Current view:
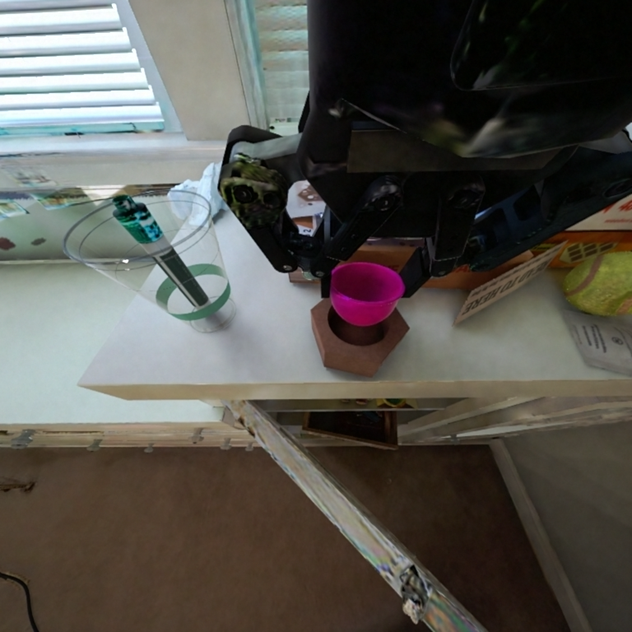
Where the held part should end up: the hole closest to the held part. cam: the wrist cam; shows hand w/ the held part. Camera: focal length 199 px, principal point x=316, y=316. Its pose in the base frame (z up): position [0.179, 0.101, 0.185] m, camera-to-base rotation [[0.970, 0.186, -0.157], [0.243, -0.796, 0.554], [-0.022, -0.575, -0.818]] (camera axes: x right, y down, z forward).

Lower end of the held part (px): x=359, y=313
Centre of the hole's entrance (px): x=358, y=318
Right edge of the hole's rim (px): x=389, y=326
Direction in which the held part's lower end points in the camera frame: [0.01, 0.74, 0.67]
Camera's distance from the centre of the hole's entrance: 18.5 cm
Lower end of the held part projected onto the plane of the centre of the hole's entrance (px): x=359, y=315
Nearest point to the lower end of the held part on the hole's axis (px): x=358, y=316
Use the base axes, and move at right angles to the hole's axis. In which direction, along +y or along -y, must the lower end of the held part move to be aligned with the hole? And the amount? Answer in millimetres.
-y, 3.4 mm
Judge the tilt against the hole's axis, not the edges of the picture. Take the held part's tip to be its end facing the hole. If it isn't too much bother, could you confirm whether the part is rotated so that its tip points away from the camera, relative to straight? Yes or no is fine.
No
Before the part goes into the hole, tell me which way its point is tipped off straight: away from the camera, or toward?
Toward
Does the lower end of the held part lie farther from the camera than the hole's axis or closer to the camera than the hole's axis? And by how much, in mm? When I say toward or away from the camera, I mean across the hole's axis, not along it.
Farther, 3.4 mm
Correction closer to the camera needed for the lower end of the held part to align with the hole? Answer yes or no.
Yes
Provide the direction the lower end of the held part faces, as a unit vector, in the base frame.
[0.04, -0.21, -0.98]
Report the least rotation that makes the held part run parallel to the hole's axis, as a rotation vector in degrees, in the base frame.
[12, 2, 0]
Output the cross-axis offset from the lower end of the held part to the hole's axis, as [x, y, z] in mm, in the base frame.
[-0.2, -3.4, 0.0]
